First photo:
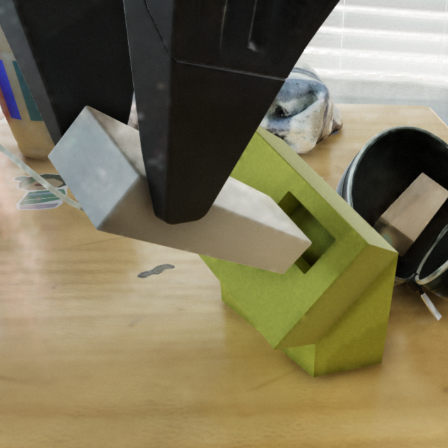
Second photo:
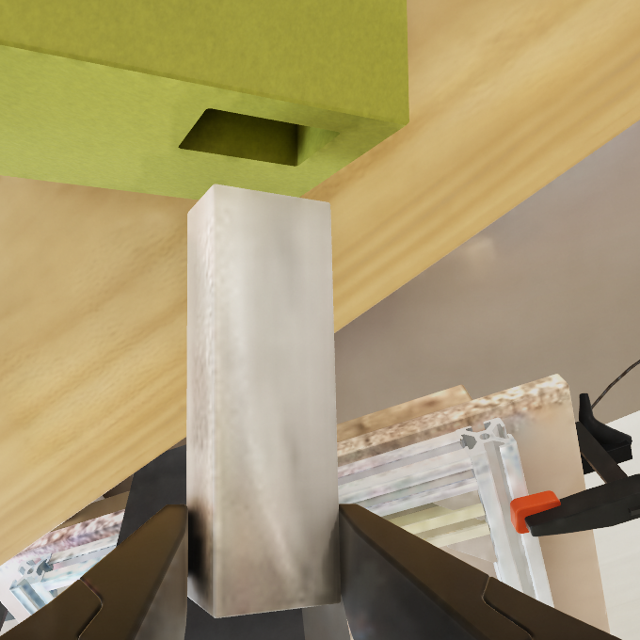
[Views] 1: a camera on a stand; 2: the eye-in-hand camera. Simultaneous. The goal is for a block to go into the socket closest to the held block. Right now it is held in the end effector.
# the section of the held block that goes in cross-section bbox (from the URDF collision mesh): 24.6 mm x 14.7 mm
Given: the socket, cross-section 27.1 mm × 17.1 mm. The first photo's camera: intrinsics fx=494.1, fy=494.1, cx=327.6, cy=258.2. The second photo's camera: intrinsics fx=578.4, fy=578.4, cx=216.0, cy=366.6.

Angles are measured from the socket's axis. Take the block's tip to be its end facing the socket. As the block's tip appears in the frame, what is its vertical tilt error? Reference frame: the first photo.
Tip tilted down
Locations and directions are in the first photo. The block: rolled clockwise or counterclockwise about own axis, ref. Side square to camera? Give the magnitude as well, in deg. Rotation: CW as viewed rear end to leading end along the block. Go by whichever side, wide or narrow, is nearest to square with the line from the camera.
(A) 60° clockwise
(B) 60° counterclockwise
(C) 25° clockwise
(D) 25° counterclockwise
C
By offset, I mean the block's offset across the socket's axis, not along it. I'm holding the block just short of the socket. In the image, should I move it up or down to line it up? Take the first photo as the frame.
up
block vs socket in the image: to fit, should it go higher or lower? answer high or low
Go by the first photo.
high
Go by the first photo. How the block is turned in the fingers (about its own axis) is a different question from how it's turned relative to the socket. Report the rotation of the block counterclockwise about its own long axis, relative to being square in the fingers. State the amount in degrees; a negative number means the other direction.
-20
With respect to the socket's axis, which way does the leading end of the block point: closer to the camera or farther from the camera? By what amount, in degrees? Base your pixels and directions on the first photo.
0°
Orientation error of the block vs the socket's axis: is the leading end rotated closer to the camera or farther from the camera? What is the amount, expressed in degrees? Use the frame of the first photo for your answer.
0°
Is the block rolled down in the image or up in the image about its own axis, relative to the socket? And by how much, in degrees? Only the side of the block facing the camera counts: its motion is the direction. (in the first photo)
0°
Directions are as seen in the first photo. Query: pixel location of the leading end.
(276, 234)
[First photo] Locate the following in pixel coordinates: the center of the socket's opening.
(296, 231)
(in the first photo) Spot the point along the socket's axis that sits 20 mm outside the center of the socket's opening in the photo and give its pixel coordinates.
(266, 223)
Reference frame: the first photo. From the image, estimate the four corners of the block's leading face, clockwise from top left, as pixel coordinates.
(269, 195), (313, 243), (283, 275), (242, 226)
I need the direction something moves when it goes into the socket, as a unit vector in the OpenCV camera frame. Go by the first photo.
[0.43, 0.08, 0.90]
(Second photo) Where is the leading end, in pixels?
(257, 206)
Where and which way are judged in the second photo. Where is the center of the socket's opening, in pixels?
(257, 140)
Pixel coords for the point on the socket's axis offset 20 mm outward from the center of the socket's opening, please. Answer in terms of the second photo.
(257, 242)
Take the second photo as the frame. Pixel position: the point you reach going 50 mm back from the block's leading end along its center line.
(260, 463)
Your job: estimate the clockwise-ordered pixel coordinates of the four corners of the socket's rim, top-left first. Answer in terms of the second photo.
(206, 107), (341, 132), (297, 166), (177, 148)
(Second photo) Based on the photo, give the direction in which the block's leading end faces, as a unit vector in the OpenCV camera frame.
[0.00, -0.99, 0.12]
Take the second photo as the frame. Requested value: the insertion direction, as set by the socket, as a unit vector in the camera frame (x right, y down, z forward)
[0.00, -1.00, 0.05]
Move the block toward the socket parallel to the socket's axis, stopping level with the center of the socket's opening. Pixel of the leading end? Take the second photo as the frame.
(257, 146)
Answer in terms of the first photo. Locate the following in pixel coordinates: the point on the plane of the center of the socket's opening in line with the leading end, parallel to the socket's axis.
(294, 238)
